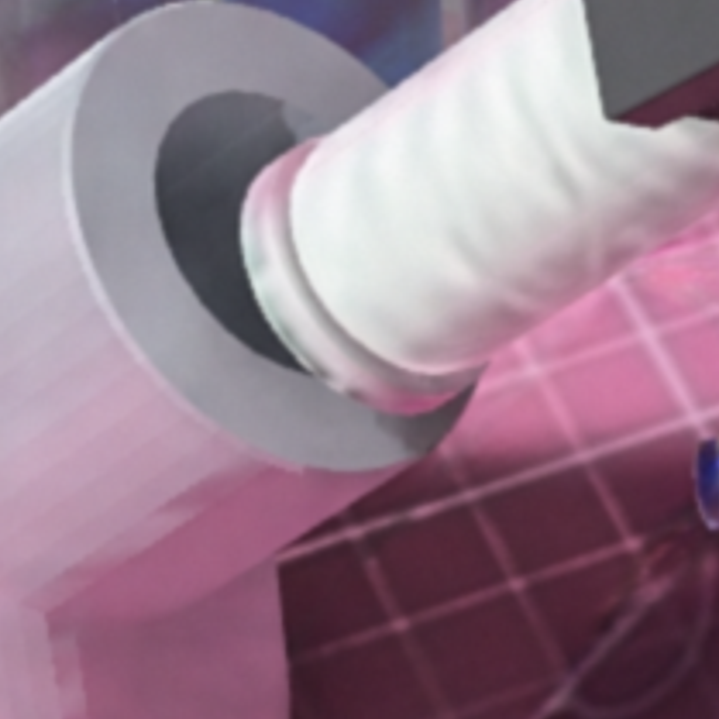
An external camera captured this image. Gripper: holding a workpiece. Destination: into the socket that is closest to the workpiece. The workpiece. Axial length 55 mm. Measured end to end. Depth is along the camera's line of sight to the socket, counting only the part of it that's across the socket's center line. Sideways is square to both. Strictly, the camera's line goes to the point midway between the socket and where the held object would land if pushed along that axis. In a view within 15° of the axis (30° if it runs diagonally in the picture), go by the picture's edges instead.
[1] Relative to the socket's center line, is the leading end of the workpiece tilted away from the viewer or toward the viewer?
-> Toward
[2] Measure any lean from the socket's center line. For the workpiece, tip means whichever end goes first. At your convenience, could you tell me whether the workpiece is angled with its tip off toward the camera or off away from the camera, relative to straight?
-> Toward
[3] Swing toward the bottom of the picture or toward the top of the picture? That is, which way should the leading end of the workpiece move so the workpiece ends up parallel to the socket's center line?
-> Up
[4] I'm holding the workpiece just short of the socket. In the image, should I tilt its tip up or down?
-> Up
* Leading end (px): (349, 289)
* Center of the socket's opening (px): (286, 232)
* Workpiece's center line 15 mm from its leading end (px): (491, 184)
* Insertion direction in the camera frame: [-0.66, 0.43, 0.62]
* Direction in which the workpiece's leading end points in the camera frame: [-0.68, 0.48, 0.55]
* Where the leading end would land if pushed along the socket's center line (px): (321, 309)
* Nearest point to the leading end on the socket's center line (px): (314, 212)
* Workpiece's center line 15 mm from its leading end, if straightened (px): (486, 196)
